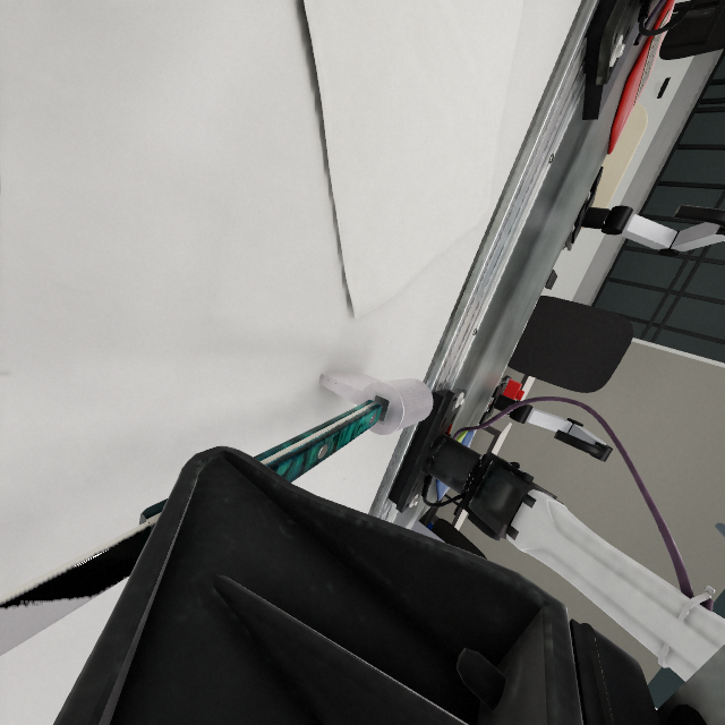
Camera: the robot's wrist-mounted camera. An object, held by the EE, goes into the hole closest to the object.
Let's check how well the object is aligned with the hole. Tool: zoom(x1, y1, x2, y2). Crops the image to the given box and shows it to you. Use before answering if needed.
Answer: zoom(290, 360, 410, 480)
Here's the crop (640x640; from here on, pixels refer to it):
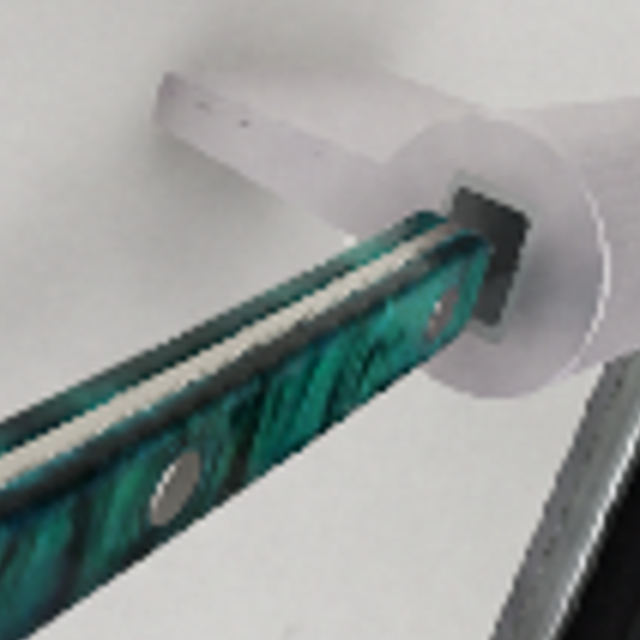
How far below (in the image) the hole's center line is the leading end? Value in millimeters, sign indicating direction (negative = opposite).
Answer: 0
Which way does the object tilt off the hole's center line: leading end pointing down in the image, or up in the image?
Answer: Up
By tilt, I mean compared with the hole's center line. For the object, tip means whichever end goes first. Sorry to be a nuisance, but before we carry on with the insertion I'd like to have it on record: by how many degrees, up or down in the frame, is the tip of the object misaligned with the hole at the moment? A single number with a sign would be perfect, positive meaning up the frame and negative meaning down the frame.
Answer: +7°
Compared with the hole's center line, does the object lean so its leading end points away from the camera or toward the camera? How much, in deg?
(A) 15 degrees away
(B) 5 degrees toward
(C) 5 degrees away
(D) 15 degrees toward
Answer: C
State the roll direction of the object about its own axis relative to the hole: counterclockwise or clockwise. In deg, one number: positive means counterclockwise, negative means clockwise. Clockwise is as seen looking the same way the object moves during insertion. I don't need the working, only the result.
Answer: -3
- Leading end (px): [453, 265]
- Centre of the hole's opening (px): [477, 256]
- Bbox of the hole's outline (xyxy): [424, 182, 532, 331]
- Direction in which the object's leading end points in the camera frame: [0.46, -0.10, 0.88]
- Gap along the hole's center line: 3 mm
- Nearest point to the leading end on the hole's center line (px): [464, 259]
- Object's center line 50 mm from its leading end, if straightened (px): [123, 348]
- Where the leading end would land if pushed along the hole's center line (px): [466, 262]
